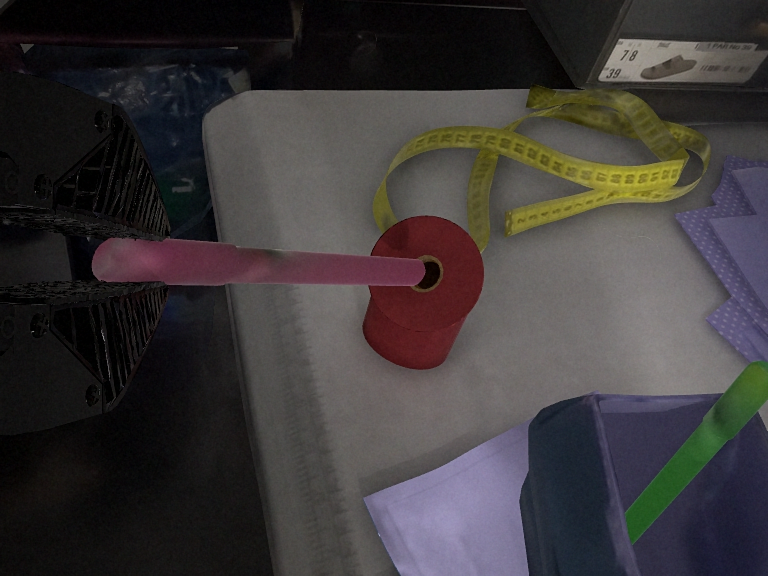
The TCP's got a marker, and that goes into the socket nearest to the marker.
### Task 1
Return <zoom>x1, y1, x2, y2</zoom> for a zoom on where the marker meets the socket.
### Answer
<zoom>330, 220, 480, 370</zoom>
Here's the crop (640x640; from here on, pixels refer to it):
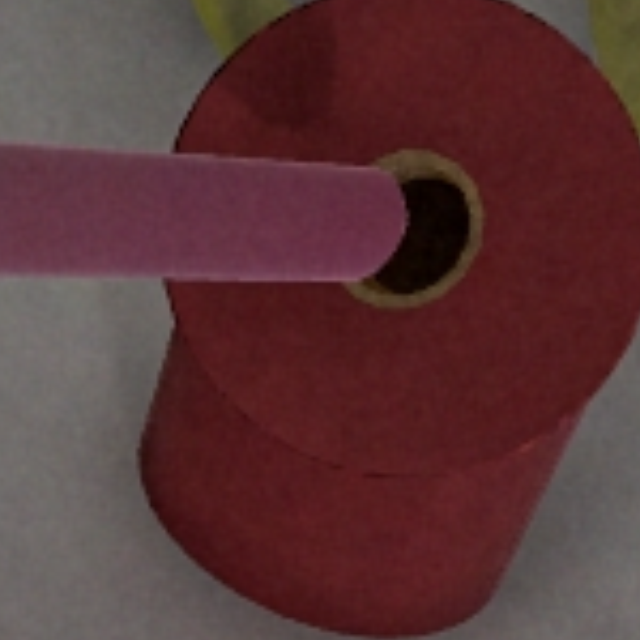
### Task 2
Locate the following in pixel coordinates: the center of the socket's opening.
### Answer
(405, 229)
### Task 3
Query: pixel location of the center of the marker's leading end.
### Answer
(379, 223)
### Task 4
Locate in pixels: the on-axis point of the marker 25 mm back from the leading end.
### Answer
(222, 214)
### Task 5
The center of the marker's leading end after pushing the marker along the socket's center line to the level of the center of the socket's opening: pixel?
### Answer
(387, 226)
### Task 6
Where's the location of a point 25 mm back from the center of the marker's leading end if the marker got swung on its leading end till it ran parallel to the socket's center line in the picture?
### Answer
(362, 216)
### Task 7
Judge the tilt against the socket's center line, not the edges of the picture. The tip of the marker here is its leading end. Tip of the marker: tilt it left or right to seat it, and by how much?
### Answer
Left by 31.1°
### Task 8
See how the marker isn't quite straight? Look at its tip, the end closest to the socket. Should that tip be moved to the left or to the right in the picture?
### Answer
Left
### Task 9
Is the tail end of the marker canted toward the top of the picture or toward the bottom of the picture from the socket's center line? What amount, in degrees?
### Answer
Up, 0.6 deg
